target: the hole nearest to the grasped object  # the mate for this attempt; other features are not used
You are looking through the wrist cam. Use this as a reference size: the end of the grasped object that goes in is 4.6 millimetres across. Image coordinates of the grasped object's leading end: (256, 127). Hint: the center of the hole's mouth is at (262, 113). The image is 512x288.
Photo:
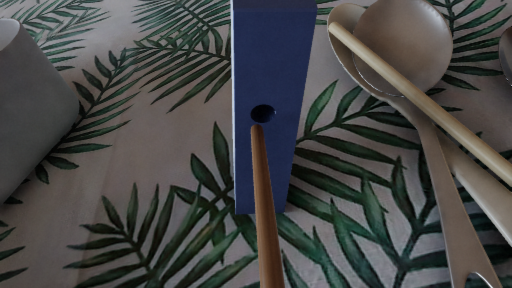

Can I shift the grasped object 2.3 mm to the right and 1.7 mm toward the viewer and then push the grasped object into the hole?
Yes. It's already straight, so go ahead.
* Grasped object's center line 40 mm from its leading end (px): (269, 256)
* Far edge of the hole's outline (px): (263, 122)
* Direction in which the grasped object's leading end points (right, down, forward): [-0.07, -0.74, 0.67]
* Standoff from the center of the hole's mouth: 3.4 mm
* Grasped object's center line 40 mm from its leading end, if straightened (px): (269, 255)
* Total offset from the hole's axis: 2.8 mm
